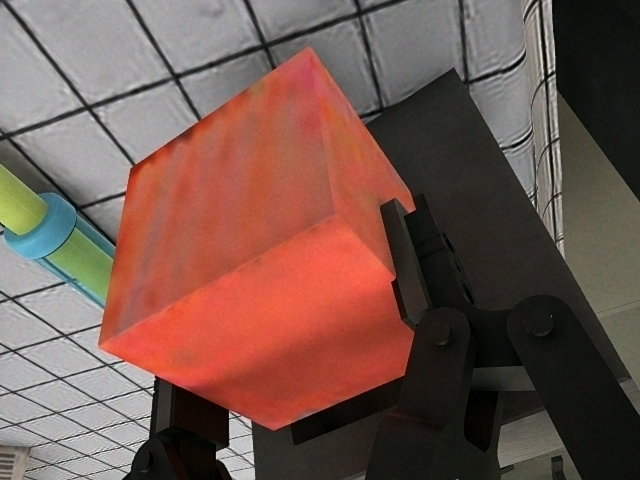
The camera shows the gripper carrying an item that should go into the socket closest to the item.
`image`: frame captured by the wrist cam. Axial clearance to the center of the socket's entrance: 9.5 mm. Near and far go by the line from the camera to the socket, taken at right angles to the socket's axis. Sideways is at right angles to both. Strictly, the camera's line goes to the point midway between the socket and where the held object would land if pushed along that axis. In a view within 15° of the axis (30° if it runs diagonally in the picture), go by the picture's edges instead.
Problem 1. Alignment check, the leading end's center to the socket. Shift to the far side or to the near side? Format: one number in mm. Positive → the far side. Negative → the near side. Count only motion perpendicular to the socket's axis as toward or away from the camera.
0
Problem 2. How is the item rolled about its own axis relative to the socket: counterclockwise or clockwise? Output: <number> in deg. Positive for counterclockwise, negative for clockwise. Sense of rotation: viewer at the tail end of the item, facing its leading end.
1
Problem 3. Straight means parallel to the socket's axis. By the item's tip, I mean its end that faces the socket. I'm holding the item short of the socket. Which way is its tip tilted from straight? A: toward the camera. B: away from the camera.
A
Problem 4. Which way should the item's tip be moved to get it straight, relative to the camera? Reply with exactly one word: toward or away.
away
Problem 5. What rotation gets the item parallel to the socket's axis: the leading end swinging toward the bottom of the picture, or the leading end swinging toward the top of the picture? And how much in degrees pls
Up, 5°
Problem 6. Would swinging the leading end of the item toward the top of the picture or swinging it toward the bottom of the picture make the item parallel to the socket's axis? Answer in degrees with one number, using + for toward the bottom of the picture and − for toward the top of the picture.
-5
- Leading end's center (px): (343, 305)
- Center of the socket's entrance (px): (358, 314)
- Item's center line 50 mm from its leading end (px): (255, 227)
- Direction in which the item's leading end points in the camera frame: [0.54, 0.53, 0.65]
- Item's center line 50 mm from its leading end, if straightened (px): (250, 240)
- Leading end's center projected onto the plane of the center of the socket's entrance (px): (357, 315)
